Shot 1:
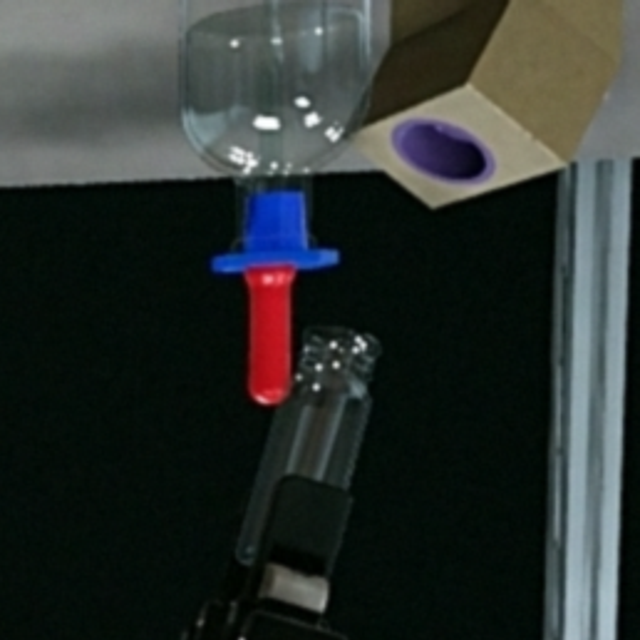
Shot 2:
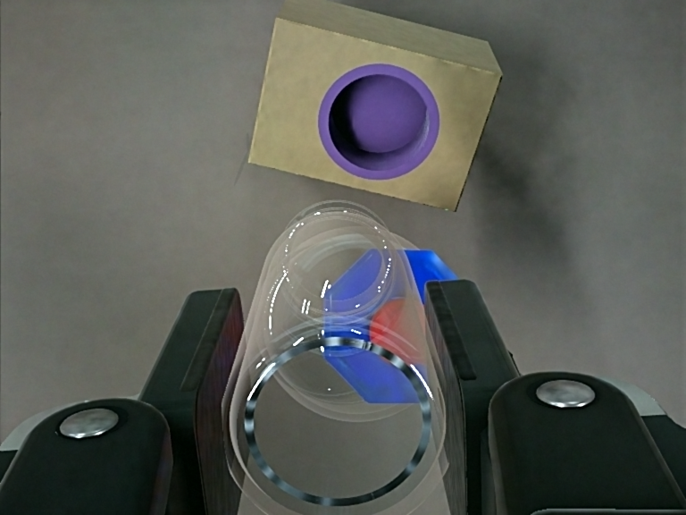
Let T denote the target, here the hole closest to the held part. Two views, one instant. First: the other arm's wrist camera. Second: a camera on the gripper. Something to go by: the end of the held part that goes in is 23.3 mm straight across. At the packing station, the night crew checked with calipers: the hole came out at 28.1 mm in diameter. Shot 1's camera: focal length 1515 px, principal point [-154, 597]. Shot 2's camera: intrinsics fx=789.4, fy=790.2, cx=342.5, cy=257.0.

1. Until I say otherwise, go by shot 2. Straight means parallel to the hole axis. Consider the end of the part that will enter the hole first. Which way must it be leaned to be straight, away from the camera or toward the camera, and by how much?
Toward the camera, 13.3°
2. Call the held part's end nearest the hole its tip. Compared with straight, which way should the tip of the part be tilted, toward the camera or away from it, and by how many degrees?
Toward the camera, 13.3°
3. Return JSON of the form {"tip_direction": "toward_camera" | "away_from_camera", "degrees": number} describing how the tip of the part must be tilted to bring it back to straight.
{"tip_direction": "toward_camera", "degrees": 13.3}
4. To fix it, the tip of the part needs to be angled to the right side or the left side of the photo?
It needs to be angled to the right side.
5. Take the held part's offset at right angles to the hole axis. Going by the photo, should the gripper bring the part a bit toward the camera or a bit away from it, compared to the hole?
A bit toward the camera, 2.4 mm.
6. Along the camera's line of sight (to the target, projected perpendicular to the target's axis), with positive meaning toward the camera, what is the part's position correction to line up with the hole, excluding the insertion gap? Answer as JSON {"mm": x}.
{"mm": 2.4}
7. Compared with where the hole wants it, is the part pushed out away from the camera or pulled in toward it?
Pushed out
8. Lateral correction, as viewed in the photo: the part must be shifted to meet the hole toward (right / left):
Right
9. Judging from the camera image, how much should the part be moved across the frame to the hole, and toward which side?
7.7 mm toward the right
